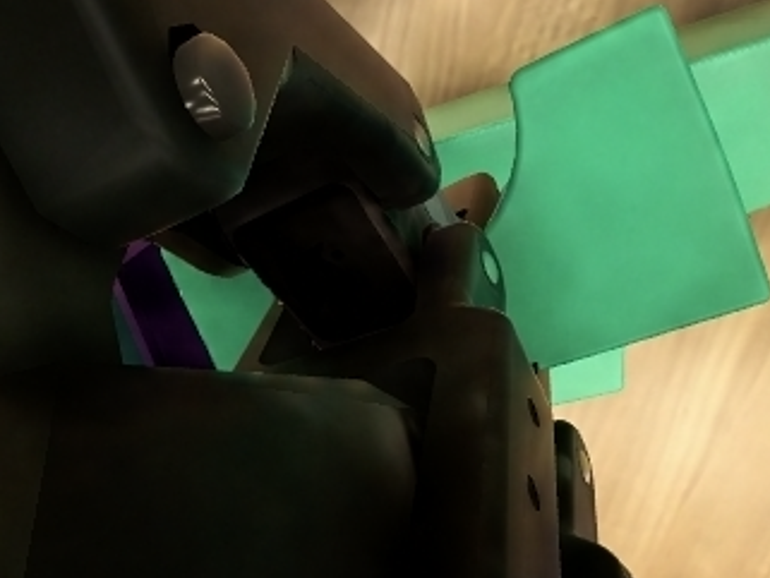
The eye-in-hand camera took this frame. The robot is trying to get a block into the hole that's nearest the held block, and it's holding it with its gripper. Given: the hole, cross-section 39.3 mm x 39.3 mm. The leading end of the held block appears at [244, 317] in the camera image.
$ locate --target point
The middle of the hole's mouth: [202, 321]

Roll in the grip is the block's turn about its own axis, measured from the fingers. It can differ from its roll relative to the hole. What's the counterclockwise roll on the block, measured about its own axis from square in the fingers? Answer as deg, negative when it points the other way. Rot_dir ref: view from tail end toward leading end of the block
-10.4
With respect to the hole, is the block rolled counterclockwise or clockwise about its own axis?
clockwise
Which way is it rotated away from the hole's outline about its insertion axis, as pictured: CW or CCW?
CW
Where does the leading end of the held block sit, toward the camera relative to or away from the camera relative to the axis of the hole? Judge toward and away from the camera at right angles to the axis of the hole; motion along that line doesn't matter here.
toward
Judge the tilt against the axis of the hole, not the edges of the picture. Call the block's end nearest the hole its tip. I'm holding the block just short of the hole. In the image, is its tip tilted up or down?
Down
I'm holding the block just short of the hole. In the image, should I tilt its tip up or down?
Up
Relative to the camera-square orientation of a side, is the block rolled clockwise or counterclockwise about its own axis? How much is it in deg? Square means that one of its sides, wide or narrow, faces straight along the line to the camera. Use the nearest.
counterclockwise, 8.3°
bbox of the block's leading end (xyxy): [150, 205, 316, 454]
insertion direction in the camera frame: [-0.86, 0.16, 0.48]
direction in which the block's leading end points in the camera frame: [-0.83, 0.33, 0.45]
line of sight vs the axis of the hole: 58.1°
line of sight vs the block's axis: 62.6°
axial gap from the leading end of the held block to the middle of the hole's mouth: 13.7 mm
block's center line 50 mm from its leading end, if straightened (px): [528, 266]
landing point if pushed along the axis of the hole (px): [182, 328]
